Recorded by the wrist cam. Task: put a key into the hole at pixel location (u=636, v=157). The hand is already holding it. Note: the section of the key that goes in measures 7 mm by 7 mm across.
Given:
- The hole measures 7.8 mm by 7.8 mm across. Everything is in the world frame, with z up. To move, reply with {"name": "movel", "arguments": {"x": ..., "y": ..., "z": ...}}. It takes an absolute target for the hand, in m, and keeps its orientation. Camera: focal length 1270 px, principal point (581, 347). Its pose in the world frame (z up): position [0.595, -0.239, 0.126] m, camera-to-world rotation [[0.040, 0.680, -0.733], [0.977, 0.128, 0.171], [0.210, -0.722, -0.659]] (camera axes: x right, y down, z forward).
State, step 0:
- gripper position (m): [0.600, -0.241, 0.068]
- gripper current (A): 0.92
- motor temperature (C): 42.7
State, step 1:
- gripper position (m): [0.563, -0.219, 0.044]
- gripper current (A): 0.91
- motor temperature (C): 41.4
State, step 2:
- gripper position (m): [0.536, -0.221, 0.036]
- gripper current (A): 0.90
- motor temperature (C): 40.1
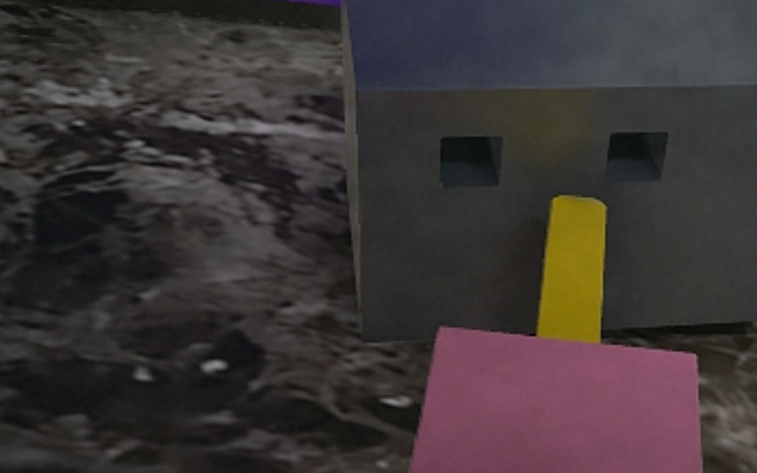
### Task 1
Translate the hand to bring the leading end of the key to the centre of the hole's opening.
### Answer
{"name": "movel", "arguments": {"x": 0.529, "y": -0.214, "z": 0.041}}
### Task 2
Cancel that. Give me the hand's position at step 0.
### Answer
[0.600, -0.241, 0.068]
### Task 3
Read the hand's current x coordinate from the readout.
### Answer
0.536
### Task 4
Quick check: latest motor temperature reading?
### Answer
40.1 C
